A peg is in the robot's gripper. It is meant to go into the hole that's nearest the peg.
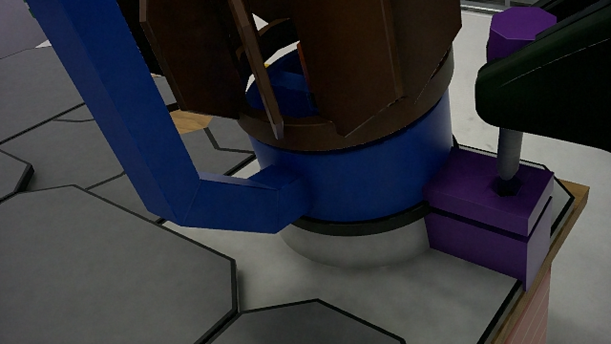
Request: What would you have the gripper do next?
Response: Swing the peg's top 5° left, pivoting on its lower end. Then push it straight in.
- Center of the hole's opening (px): (506, 184)
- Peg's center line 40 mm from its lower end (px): (519, 56)
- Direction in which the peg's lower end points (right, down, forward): [0.15, 0.71, 0.68]
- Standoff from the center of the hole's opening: 3.3 mm
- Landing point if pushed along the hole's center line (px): (506, 185)
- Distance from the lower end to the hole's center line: 0.2 mm
